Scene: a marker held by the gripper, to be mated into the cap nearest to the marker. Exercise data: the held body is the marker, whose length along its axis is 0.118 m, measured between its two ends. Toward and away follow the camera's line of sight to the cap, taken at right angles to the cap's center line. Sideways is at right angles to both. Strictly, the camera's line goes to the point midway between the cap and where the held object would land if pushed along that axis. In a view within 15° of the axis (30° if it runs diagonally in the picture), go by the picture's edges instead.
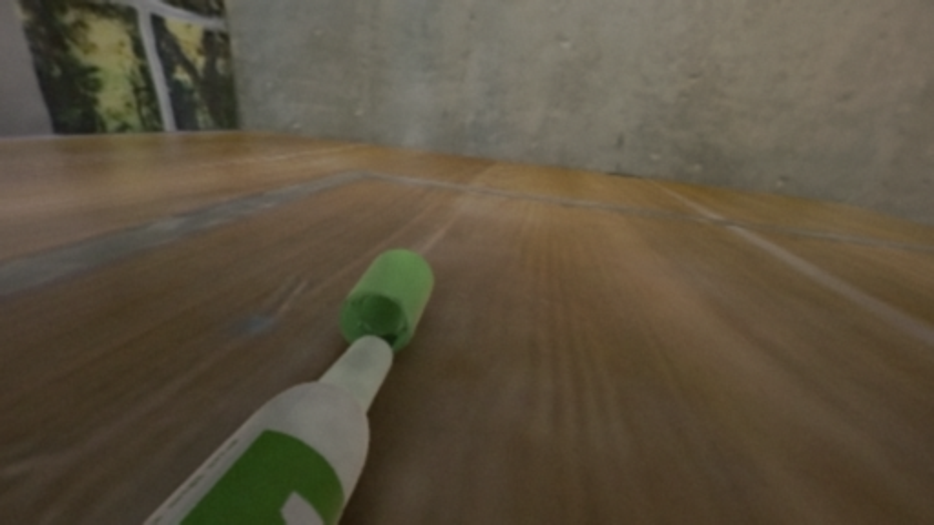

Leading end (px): (390, 336)
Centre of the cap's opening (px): (375, 324)

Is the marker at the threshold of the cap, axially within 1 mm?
Yes
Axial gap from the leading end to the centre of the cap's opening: 0.9 mm
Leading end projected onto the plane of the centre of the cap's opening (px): (391, 333)
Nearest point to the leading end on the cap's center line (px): (374, 326)

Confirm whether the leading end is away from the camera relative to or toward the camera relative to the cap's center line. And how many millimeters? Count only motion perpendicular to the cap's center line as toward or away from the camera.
Away, 0.4 mm

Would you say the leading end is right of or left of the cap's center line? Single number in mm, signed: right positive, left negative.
3.8

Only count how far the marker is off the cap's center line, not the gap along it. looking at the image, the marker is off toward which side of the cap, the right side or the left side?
the right side

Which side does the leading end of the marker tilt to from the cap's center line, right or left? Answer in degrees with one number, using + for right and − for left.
5.1
